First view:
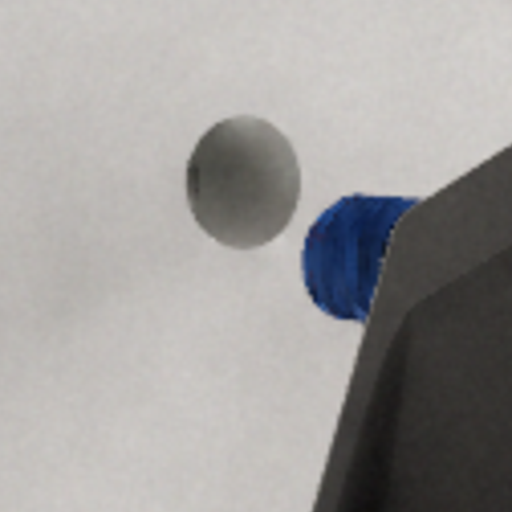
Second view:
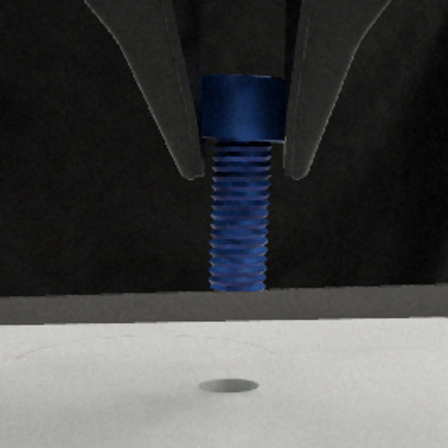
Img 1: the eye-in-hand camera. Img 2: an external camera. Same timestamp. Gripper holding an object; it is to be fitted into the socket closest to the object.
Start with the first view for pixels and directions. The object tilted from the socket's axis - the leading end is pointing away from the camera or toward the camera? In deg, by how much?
Toward, 2°
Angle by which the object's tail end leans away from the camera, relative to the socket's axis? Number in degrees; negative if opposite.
2
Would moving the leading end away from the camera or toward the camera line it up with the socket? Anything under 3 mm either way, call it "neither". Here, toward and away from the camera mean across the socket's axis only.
neither
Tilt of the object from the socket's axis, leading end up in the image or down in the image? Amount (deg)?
Up, 2°
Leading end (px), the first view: (351, 257)
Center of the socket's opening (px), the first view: (245, 182)
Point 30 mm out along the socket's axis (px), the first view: (502, 185)
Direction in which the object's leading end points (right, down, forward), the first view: [-0.62, -0.04, 0.78]
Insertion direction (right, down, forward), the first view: [-0.60, -0.01, 0.80]
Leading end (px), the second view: (236, 287)
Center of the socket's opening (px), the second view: (228, 384)
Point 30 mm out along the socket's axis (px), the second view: (226, 179)
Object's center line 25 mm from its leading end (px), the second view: (244, 102)
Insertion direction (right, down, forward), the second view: [-0.01, 0.97, 0.24]
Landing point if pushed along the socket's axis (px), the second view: (237, 392)
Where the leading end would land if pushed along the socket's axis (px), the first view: (230, 250)
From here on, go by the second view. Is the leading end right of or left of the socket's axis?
Right
